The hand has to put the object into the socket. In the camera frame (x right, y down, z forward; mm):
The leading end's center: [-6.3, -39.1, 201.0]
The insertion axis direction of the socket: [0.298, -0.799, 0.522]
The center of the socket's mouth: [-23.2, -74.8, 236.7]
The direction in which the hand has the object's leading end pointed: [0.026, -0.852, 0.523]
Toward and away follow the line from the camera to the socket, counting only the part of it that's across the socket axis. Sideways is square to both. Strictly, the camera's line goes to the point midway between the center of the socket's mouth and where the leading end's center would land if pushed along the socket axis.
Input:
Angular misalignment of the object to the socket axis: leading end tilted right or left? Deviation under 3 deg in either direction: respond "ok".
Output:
left

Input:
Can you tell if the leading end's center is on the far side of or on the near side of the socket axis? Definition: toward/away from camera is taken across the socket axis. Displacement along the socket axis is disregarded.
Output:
near side

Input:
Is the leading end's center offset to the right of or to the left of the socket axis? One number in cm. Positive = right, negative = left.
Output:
2.45
